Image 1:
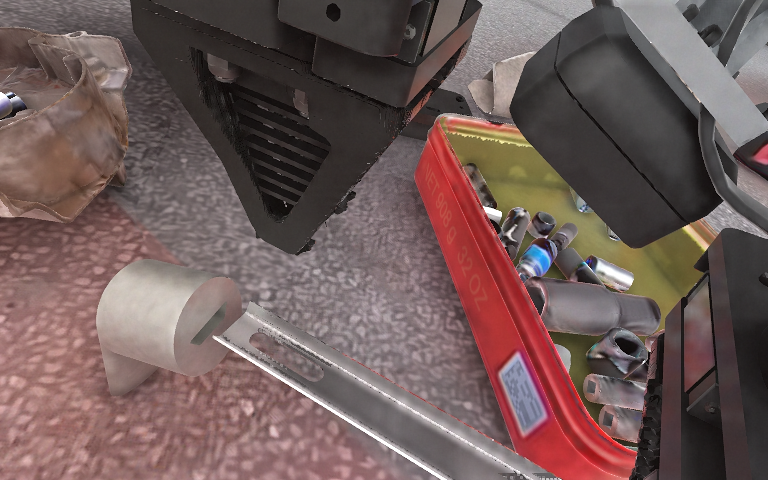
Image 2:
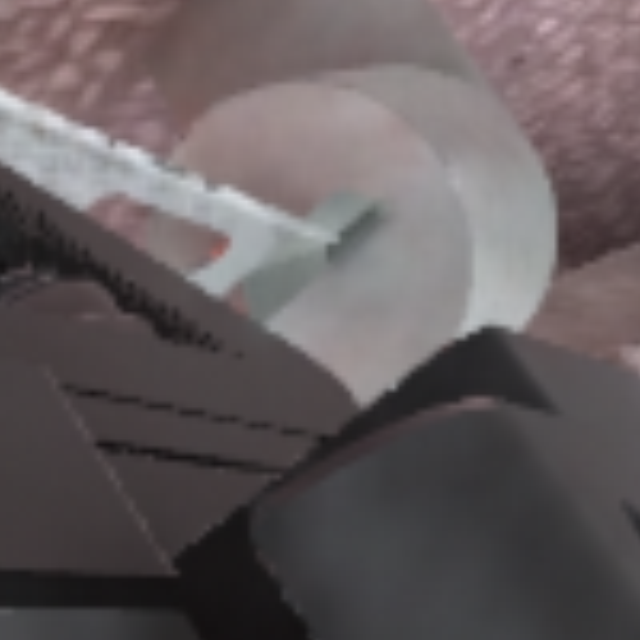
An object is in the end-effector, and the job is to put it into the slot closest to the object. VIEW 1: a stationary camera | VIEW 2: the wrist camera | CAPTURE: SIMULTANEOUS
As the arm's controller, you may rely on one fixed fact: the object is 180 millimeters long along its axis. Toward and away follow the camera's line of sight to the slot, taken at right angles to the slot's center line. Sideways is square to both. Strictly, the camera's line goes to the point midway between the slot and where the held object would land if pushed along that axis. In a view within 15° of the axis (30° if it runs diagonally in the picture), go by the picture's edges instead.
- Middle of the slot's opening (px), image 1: (211, 325)
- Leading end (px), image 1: (232, 321)
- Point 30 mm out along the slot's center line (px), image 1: (278, 344)
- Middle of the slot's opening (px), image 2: (304, 251)
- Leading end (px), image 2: (255, 283)
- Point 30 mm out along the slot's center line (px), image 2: (204, 283)
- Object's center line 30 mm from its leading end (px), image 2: (142, 243)
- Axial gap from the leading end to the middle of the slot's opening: 6.9 mm
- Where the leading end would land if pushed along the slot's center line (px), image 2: (277, 276)
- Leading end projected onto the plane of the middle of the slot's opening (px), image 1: (218, 317)
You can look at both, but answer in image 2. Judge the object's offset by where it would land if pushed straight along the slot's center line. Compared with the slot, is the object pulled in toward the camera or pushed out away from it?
Pushed out
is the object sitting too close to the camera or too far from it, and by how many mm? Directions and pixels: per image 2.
too far from the camera, 4.1 mm
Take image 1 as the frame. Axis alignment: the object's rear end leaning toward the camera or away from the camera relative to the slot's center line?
Away
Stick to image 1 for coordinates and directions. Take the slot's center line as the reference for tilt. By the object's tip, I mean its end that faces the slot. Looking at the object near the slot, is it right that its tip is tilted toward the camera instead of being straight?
Yes
